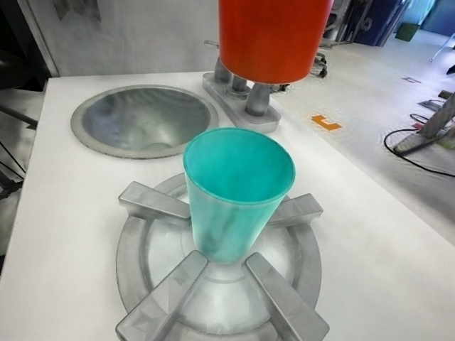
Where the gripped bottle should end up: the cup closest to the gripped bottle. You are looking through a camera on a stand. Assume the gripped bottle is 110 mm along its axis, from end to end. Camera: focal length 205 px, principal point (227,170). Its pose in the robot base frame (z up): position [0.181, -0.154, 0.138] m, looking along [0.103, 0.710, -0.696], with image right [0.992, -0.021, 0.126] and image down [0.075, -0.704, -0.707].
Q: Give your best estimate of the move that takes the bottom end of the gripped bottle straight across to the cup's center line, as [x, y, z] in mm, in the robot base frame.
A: [-5.0, -18.9, 0.0]
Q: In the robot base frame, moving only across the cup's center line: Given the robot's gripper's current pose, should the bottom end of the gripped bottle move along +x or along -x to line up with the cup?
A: -x
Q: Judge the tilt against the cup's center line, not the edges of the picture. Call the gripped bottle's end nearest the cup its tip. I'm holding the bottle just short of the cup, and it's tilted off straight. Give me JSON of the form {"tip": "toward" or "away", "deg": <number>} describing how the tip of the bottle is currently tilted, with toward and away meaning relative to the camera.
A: {"tip": "away", "deg": 7}
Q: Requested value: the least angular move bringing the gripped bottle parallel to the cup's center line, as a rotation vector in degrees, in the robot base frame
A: [-6, 3, 0]
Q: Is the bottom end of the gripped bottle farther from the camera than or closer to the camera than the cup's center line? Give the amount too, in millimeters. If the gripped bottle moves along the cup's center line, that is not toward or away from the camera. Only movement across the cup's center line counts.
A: Farther, 19.6 mm
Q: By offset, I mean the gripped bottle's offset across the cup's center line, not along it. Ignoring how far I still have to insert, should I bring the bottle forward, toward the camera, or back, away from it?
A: I should bring it forward.
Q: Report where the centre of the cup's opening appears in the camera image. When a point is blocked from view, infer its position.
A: (240,158)
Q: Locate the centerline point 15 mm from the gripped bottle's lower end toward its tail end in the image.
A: (273,16)
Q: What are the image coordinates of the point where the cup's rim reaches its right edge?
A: (292,170)
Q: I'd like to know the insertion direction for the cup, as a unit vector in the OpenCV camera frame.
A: [-0.13, 0.71, 0.70]
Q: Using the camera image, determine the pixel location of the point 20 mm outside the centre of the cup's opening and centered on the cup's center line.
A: (249,117)
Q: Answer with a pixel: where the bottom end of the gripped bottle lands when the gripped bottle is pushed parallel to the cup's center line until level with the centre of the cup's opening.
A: (247,134)
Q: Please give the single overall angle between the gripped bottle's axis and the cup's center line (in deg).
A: 7 degrees
